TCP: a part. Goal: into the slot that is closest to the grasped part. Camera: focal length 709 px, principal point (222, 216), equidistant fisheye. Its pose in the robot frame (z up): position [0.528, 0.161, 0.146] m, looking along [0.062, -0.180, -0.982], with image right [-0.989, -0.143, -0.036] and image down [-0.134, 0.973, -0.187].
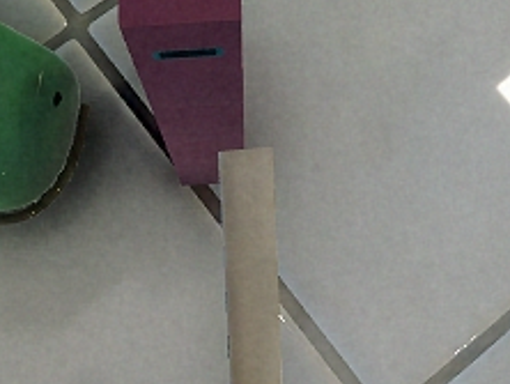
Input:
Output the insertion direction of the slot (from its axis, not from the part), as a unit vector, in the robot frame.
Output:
[0.19, -0.98, 0.00]

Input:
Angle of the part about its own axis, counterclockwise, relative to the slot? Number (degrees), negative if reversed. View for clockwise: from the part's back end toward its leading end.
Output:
0

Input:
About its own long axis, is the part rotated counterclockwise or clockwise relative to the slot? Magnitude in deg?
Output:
0 deg

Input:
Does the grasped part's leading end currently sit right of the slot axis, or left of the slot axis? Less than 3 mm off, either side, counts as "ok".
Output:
right

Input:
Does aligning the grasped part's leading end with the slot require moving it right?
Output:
no

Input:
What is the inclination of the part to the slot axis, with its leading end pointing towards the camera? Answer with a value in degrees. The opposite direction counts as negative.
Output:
16

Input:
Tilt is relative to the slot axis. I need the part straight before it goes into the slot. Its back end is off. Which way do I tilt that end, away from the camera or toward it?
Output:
Toward the camera.

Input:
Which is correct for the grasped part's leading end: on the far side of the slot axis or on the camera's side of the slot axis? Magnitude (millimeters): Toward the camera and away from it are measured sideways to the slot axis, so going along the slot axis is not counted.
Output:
0 mm

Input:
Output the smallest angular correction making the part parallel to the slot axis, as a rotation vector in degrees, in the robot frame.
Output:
[15, 3, 0]

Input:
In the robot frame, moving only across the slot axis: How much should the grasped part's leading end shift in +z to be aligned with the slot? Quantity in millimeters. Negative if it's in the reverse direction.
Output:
0
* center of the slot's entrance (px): (187, 53)
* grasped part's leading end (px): (245, 148)
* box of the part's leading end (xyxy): [217, 147, 272, 149]
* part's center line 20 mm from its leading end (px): (252, 318)
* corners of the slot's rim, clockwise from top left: (158, 52), (216, 48), (217, 55), (160, 59)
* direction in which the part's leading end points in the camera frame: [-0.05, -1.00, -0.08]
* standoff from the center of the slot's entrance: 12 mm
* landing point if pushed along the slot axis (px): (239, 52)
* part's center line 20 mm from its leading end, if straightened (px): (254, 322)
